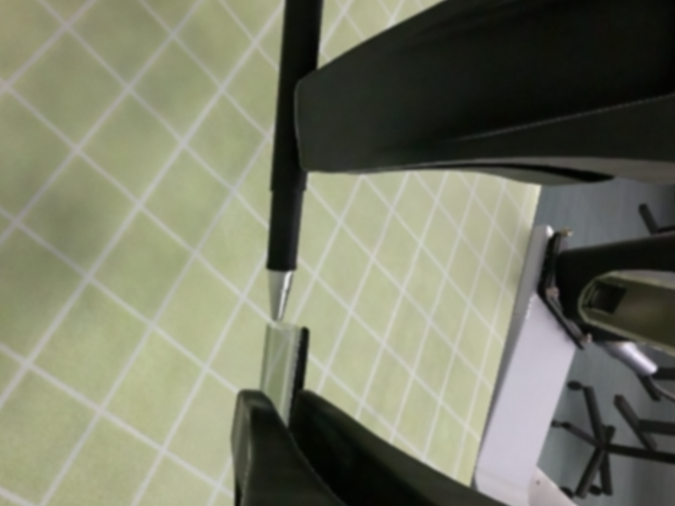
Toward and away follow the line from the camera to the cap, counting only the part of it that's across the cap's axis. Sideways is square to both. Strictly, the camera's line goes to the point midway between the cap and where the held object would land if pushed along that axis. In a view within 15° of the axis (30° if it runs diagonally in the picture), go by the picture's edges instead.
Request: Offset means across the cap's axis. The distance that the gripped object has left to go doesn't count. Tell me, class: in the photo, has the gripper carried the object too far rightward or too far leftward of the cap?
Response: It has carried it too far leftward.

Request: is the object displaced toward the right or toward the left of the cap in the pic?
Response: toward the left

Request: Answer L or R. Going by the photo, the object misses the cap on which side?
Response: L

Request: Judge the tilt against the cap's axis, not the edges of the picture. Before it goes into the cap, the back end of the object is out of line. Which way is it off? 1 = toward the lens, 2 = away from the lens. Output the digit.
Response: 1

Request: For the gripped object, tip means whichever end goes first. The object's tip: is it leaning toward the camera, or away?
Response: away

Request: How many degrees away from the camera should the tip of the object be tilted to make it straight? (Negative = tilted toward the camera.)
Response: -4°

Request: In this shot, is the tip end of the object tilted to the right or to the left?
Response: It's tilted to the right.

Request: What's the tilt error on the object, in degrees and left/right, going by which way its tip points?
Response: 2° right
